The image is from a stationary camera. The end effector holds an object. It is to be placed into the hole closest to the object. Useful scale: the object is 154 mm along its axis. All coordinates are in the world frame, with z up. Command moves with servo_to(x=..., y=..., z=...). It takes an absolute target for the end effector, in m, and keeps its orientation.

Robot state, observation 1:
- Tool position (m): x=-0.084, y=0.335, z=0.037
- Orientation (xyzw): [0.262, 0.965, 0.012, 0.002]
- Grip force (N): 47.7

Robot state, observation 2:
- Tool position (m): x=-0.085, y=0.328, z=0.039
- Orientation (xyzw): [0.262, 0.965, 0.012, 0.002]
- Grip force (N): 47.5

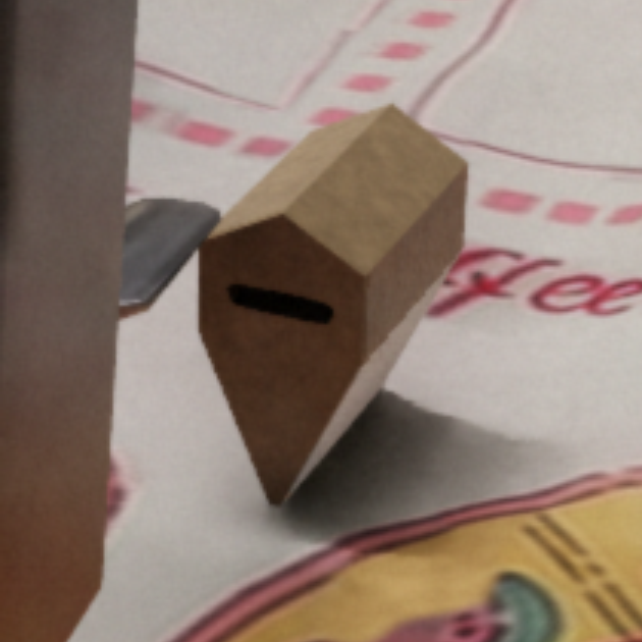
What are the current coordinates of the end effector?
x=-0.085, y=0.328, z=0.039
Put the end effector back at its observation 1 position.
servo_to(x=-0.084, y=0.335, z=0.037)
